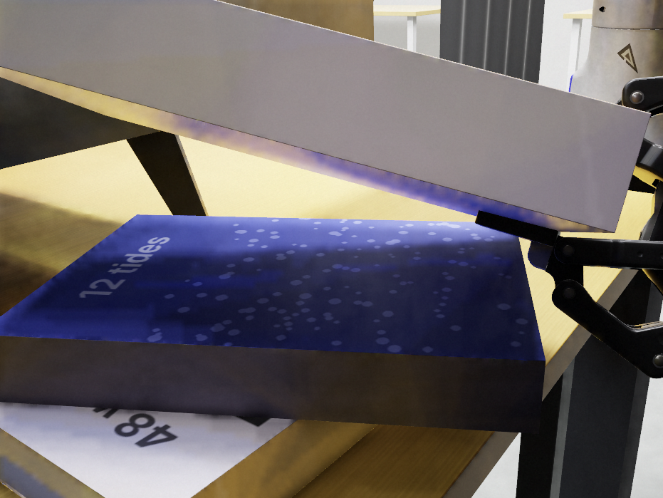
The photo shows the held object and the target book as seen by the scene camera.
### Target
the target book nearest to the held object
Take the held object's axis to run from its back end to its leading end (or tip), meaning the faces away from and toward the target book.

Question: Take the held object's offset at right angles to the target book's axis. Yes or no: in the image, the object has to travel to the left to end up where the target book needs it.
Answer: Yes
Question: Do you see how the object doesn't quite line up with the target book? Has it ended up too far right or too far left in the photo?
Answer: It's ended up too far right.
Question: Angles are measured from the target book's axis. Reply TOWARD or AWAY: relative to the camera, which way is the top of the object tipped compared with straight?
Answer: AWAY
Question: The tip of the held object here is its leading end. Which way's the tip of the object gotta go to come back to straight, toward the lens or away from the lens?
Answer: Away
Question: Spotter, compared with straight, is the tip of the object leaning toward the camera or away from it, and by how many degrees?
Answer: Toward the camera, 17°
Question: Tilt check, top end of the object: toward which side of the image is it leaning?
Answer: Right
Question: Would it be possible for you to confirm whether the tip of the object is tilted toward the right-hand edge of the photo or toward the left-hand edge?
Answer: It is tilted toward the left-hand edge.
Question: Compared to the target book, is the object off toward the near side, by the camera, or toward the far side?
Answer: Toward the near side, 15.0 mm.
